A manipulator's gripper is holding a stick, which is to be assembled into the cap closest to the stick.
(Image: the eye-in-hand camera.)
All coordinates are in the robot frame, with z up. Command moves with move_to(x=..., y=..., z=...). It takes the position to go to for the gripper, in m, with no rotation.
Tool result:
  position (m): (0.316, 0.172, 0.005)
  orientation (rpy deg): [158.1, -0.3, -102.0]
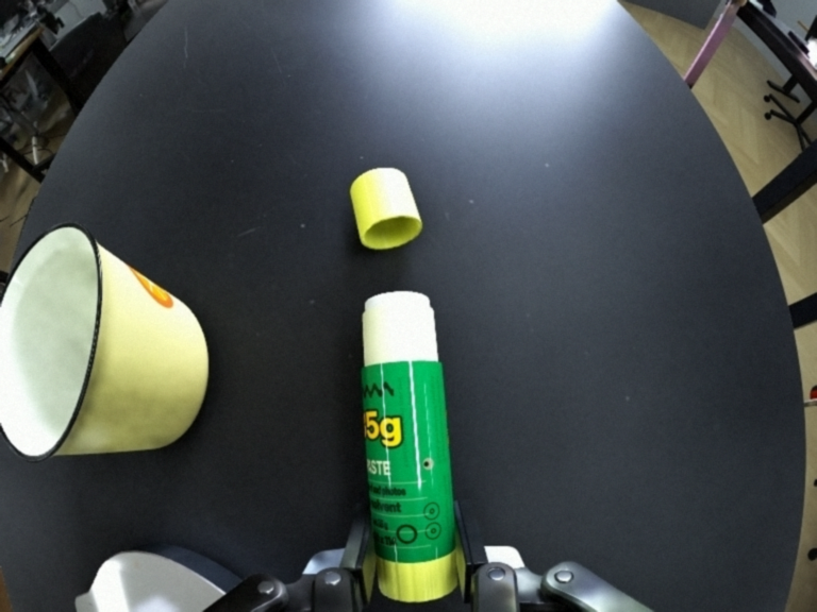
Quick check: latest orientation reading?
[158.1, -0.3, -102.0]
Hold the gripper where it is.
move_to(x=0.316, y=0.172, z=0.005)
